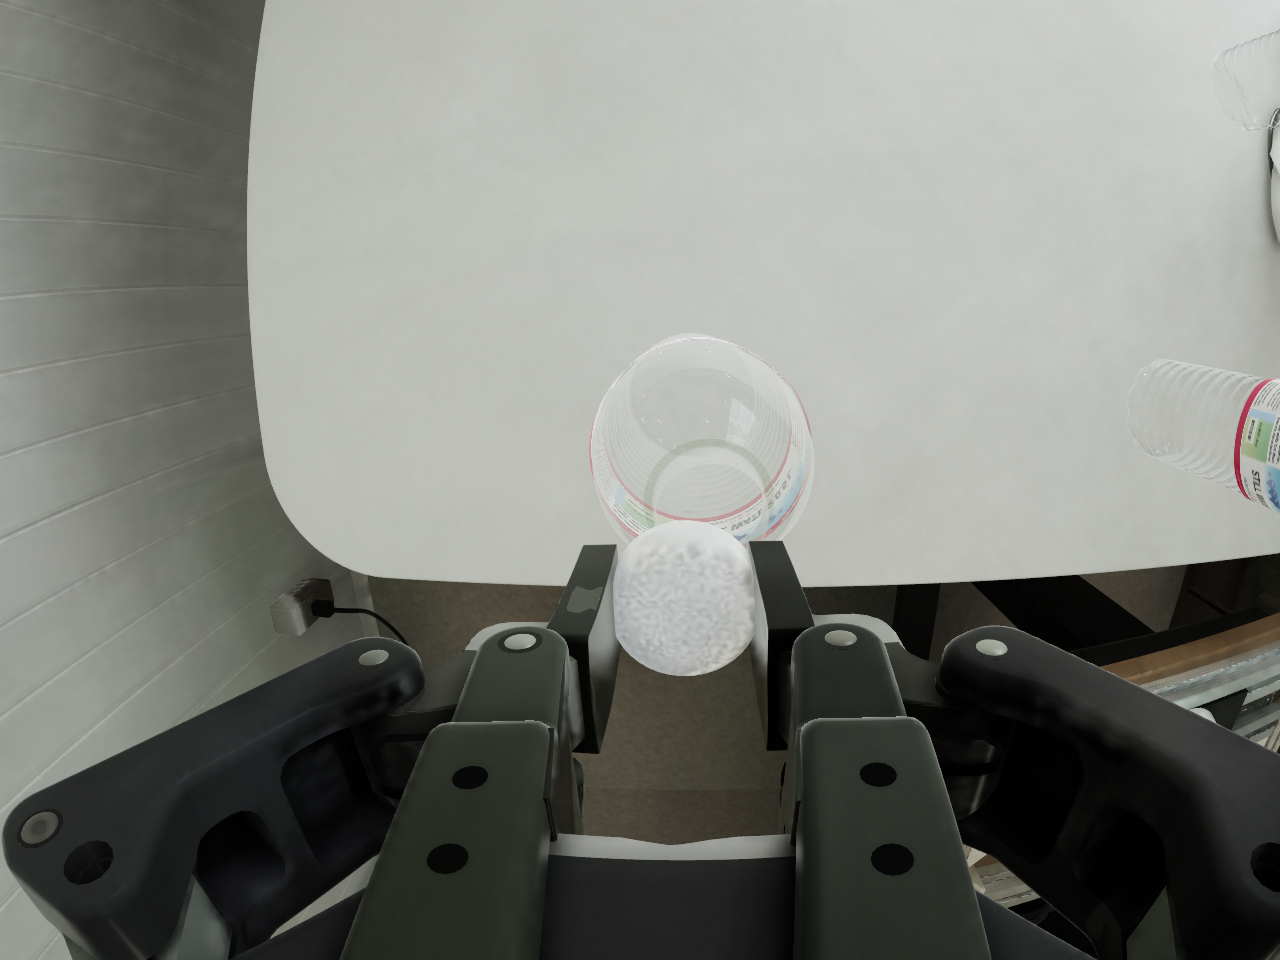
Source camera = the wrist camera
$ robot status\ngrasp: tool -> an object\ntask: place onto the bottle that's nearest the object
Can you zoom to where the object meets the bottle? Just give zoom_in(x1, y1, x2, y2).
zoom_in(530, 410, 950, 830)
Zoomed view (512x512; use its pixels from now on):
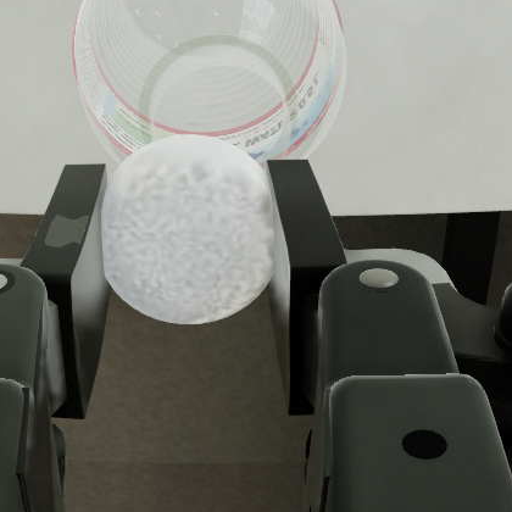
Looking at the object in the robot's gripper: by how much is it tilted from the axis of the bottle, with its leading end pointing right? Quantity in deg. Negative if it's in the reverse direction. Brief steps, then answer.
Leading end at [189, 217]
10 mm back along its center line: [188, 244]
If it were straight, that would be at [189, 246]
The difference has a component of 1.2 px left
At about 6.75 px/mm, that's 1.2 / 6.75 = 0.2 mm
Its tail end leans asin(0.2 / 10) = 1° that way, so its leading end points right
So: 1
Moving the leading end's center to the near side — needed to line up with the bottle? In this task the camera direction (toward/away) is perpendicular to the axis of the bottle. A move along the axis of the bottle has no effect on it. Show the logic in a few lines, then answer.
Leading end at [189, 217], bottle at [221, 133]
Gap along the axis ≈ 3.5 mm
Pushed straight on, it lands at [189, 208]
Its miss has a component of 72.1 px to the far side
Scale that way ≈ 5.71 px/mm
Offset = 72.1 / 5.71 = 12.6 mm
So: Yes
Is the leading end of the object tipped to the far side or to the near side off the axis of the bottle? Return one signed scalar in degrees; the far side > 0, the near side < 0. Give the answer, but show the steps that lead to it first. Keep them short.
If it were straight, the object would be seen about 26° from end-on
It's seen about 24° from end-on
Its tail end leans 26 - 24 = 2° to the near side, so its leading end points to the far side
So: 2
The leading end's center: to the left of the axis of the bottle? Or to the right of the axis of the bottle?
Left
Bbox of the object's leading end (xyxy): [101, 133, 277, 293]
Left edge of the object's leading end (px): [102, 222]
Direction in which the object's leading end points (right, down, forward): [0.08, -0.24, 0.97]
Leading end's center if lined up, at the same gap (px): [222, 140]
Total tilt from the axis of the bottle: 2°
